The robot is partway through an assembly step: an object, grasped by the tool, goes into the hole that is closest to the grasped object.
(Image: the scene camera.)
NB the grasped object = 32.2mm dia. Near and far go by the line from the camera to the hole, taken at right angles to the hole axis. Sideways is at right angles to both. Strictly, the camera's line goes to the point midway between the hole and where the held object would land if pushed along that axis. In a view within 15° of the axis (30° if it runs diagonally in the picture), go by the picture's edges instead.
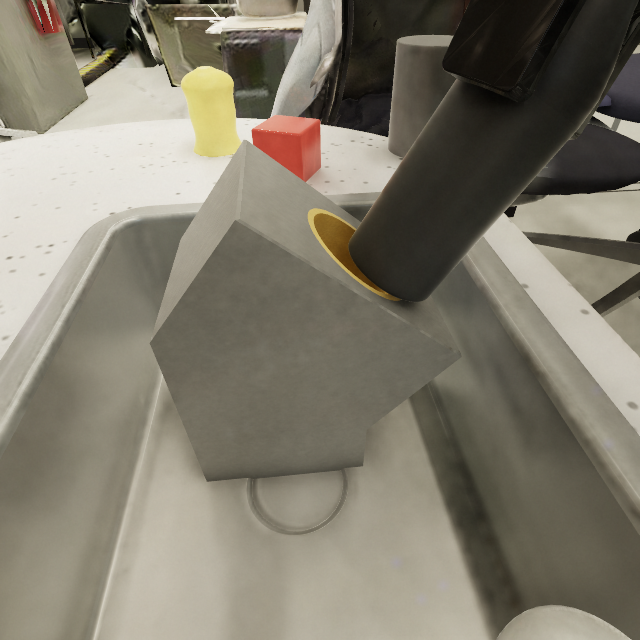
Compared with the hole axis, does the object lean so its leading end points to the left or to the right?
Right
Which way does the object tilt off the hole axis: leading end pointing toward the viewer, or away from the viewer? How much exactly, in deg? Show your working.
If it were straight, the object would be seen about 74° from end-on
It's seen about 66° from end-on
Its back end leans 74 - 66 = 8° toward the viewer, so its leading end points away from the viewer
=> 8 degrees away
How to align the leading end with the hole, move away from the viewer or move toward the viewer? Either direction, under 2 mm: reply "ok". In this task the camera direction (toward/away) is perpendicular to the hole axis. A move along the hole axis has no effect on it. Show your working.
Leading end at [388, 269], hole at [358, 252]
Gap along the axis ≈ 3.1 mm
Pushed straight in, it lands at [381, 275]
Its miss has a component of 0.1 px toward the viewer
Scale that way ≈ 0.89 px/mm
Offset = 0.1 / 0.89 = 0.1 mm
=> ok
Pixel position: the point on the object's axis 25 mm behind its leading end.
[435, 207]
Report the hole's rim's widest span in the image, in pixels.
113
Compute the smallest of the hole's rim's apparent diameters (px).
34
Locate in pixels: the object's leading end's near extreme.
[374, 286]
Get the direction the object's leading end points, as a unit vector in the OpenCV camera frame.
[-0.47, 0.67, 0.58]
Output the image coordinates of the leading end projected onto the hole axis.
[364, 246]
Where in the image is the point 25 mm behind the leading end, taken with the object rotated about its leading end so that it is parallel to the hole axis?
[444, 212]
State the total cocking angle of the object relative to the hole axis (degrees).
11
